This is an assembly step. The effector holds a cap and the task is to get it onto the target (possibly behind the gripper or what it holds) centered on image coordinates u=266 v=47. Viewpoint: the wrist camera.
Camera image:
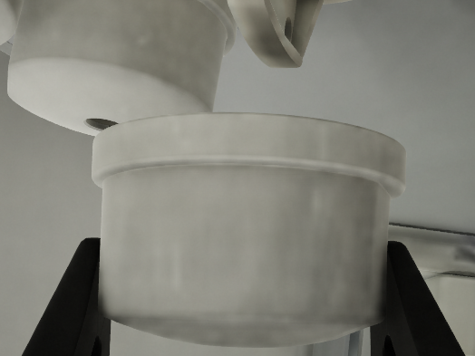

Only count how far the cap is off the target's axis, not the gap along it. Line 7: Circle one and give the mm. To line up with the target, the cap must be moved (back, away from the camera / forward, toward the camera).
Forward, toward the camera, 5.8 mm
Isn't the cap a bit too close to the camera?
No
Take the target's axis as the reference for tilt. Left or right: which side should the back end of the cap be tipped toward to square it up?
Left
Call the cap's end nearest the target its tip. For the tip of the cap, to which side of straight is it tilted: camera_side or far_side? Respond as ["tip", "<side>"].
["tip", "camera_side"]
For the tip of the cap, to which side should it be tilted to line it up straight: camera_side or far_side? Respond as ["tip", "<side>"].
["tip", "far_side"]
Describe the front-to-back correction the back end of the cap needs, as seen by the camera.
Leaning toward the camera
